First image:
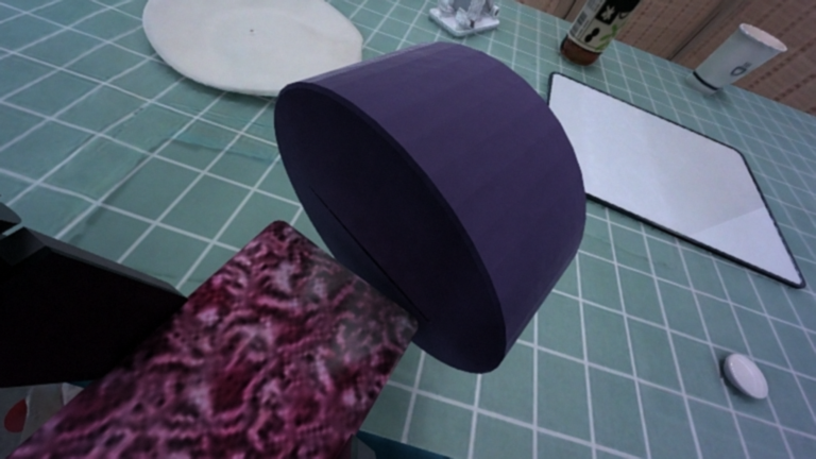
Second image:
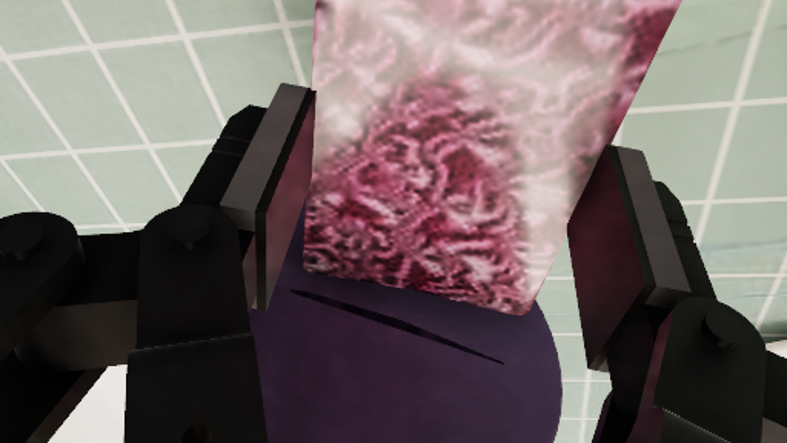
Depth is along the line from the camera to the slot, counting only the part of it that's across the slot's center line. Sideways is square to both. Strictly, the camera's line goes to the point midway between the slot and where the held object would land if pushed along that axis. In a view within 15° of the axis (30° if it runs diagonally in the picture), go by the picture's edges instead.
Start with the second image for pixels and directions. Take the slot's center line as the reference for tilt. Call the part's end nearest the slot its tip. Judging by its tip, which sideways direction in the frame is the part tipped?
Right
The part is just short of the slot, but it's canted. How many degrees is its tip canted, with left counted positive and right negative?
-12.7°
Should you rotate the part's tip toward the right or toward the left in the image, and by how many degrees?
Toward the left, 12.7°
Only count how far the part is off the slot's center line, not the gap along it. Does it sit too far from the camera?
Yes.
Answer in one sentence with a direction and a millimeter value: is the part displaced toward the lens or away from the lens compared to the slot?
It is displaced 6.1 mm away from the lens.
